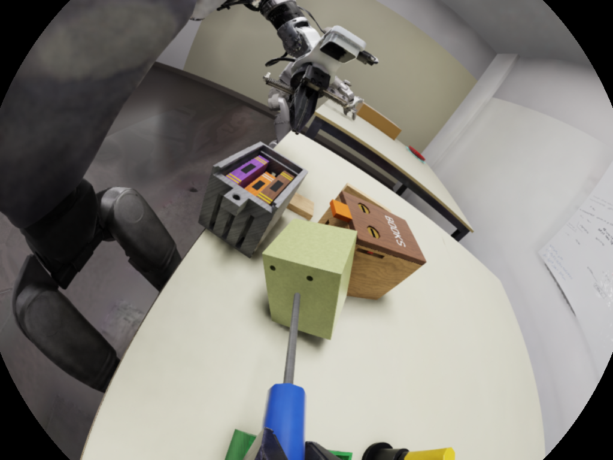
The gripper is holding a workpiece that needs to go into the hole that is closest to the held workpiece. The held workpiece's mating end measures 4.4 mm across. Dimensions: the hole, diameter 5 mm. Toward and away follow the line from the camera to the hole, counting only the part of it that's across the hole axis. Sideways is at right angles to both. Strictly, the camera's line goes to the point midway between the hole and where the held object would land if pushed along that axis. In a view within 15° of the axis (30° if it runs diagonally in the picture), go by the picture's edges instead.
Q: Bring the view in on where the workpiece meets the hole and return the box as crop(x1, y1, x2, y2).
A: crop(230, 250, 330, 350)
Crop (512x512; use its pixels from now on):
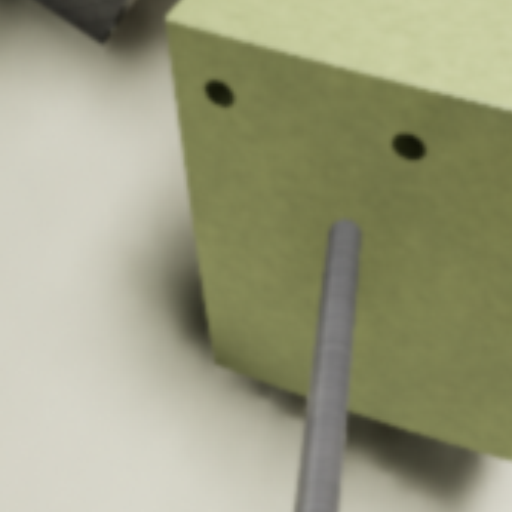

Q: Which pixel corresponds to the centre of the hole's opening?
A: (408, 147)

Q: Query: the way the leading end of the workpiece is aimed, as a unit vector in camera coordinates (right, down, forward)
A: [0.02, -0.30, 0.95]

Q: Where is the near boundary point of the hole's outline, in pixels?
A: (415, 136)

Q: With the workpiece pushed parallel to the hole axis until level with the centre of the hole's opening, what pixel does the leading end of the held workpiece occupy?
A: (388, 151)

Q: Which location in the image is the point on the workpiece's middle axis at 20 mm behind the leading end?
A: (336, 317)

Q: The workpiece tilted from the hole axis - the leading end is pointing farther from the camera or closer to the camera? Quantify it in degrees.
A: 20.0° farther

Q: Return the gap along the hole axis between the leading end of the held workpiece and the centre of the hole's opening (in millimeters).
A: 15.9

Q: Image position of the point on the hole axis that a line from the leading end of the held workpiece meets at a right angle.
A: (366, 222)

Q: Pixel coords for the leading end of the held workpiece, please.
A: (345, 226)

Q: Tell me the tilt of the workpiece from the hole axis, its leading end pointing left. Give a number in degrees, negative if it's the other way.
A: 13.1

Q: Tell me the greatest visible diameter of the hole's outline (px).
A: 35

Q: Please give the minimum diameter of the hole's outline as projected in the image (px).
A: 24
